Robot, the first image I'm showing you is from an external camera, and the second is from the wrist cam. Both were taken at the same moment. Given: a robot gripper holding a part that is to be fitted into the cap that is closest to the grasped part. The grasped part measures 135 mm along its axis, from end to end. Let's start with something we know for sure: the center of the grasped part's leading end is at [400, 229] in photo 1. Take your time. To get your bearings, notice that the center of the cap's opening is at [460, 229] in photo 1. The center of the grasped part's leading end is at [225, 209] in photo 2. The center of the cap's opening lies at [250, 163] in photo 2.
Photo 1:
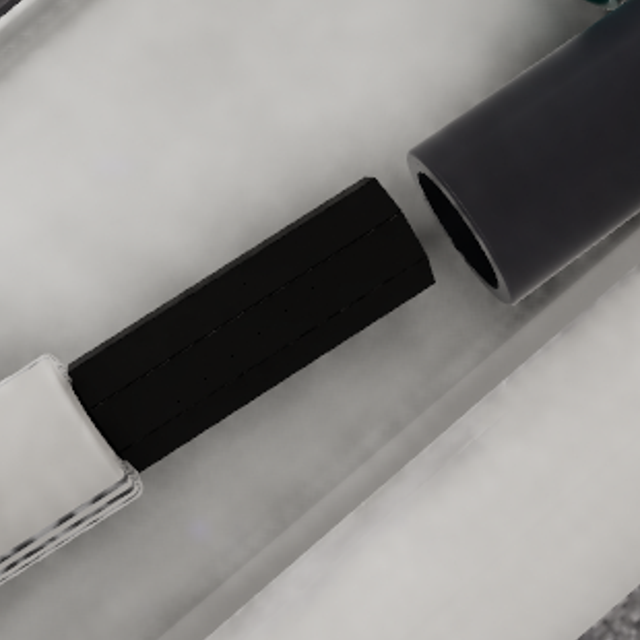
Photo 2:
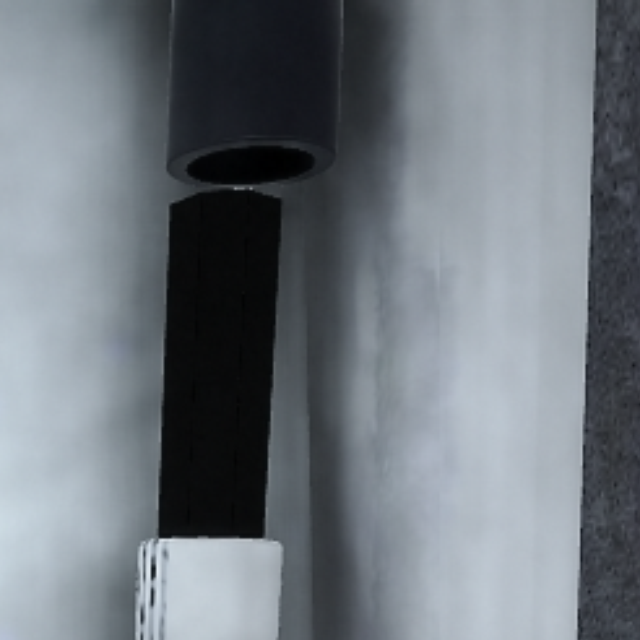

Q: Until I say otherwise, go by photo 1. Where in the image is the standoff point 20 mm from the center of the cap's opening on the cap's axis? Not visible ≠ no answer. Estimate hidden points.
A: [311, 335]
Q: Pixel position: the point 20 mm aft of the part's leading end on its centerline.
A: [244, 329]
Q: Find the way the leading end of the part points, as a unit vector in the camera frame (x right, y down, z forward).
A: [0.83, -0.55, 0.07]
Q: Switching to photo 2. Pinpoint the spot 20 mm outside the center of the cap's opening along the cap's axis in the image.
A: [243, 343]
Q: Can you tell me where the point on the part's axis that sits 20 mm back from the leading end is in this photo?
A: [217, 387]
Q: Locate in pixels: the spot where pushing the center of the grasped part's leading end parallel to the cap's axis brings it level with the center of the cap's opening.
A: [227, 157]
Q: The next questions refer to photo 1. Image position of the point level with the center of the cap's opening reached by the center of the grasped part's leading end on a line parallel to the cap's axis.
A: [442, 199]
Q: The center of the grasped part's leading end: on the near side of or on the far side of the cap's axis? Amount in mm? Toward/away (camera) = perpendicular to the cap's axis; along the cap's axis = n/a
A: 0.8 mm to the near side
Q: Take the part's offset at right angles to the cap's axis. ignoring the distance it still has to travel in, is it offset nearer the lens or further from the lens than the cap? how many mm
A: nearer the lens, 0.8 mm
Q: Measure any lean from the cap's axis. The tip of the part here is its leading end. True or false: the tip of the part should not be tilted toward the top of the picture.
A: False
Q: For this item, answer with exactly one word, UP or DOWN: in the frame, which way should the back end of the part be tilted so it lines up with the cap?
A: DOWN
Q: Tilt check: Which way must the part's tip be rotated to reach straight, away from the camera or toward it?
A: The tip must be rotated 3° toward the camera.
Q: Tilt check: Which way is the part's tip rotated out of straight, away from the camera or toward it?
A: The tip is rotated 3° away from the camera.
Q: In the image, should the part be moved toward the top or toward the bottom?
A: Bottom
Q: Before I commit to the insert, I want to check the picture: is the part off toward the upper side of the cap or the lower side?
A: It's off toward the upper side in the picture.
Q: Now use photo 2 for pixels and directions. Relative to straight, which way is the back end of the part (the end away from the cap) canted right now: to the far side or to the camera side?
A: Camera side
